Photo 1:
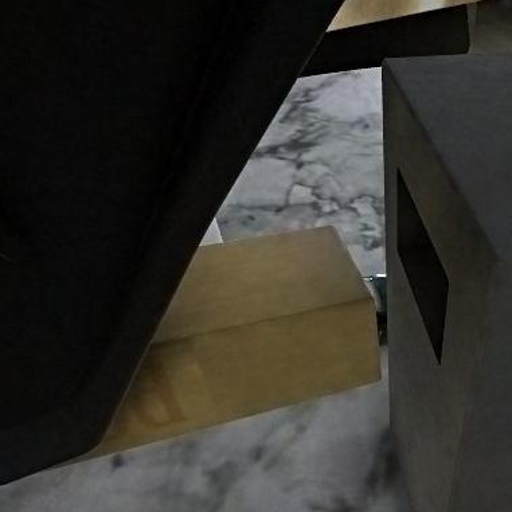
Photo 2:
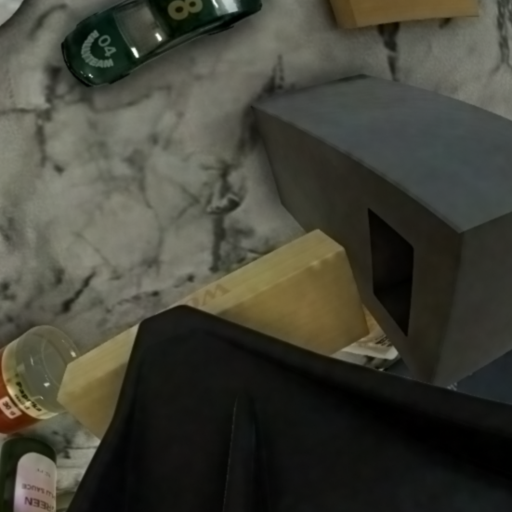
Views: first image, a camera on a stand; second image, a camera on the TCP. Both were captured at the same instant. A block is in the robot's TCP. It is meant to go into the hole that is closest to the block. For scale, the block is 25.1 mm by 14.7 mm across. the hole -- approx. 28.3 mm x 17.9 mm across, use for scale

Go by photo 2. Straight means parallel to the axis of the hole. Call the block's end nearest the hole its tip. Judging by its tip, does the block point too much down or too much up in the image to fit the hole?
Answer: up

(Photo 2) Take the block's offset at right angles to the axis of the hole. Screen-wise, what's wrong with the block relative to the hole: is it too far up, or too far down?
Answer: It's too far up on the screen.

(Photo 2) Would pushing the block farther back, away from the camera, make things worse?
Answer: Yes

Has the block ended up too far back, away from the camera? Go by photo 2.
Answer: Yes

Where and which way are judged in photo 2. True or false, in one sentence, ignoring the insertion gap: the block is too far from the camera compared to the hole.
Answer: True, it is too far from the camera.

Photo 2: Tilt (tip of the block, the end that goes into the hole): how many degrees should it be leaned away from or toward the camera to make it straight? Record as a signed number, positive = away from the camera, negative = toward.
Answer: 3°

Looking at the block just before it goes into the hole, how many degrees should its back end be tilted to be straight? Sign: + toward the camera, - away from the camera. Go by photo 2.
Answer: +3°
